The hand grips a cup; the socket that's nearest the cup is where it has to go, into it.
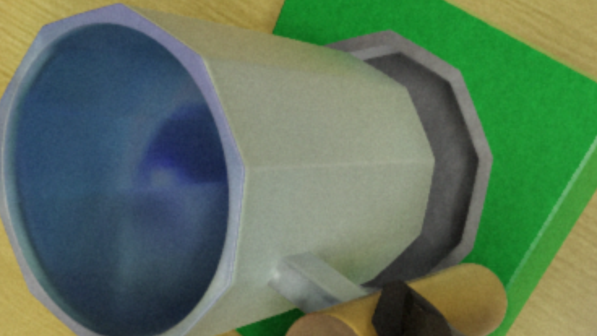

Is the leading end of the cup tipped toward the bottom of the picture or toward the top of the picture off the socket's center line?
Up
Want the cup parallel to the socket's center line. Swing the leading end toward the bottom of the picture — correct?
Yes
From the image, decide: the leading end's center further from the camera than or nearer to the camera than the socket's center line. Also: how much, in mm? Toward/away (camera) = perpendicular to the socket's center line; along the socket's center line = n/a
Further, 11.1 mm
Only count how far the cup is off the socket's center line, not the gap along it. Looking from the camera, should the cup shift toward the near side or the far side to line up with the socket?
Near side
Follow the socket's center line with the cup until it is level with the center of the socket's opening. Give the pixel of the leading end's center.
(337, 172)
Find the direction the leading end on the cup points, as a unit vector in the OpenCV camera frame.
[0.49, -0.17, 0.86]
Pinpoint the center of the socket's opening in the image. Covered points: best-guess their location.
(363, 174)
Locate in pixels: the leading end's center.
(330, 172)
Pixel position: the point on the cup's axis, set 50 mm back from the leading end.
(243, 178)
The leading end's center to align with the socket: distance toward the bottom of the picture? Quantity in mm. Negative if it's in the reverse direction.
+0.7
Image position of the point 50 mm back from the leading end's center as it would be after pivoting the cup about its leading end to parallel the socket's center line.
(234, 172)
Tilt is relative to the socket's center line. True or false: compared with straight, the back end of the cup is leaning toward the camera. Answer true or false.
true
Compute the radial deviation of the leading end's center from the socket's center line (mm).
11.2 mm
